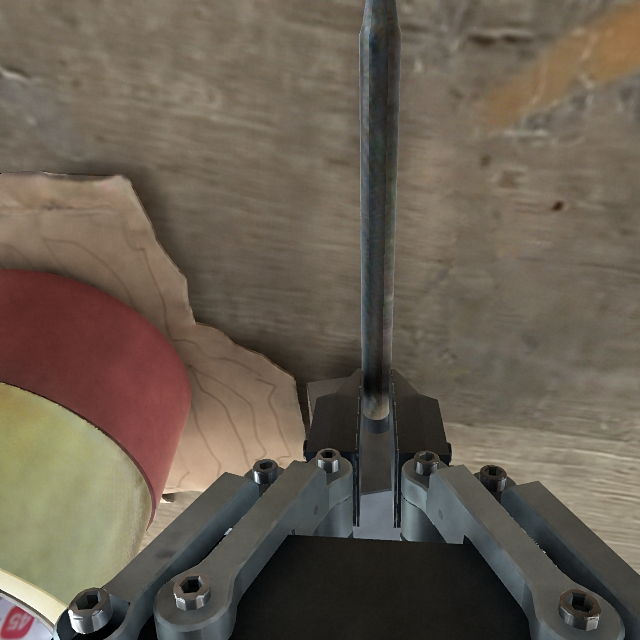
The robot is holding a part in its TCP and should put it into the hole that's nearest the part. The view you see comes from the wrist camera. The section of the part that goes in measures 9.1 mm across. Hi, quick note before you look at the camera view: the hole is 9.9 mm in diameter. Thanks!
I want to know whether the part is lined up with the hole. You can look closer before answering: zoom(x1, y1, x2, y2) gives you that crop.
zoom(290, 330, 440, 480)
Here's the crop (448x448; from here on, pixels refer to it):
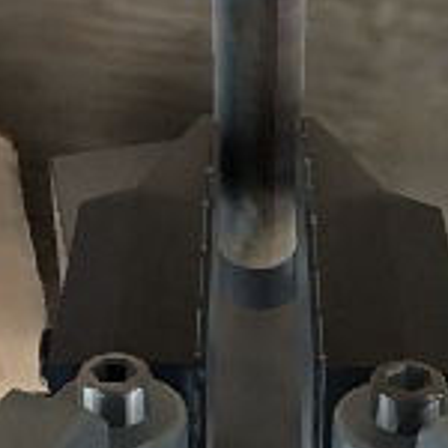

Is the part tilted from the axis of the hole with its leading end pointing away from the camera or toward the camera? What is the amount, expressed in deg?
toward, 5°

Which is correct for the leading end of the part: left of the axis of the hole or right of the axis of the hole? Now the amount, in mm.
0 mm

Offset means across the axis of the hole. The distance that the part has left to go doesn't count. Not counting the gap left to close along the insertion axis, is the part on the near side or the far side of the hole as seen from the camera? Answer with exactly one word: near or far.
near
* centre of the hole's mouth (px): (260, 276)
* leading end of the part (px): (256, 247)
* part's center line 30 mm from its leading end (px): (259, 32)
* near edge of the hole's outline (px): (260, 310)
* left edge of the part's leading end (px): (216, 245)
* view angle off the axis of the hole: 40°
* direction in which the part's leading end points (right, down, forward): [0.05, 0.82, 0.58]

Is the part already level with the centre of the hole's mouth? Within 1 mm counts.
no
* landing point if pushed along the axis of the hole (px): (256, 300)
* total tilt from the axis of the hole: 5°
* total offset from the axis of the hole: 4 mm
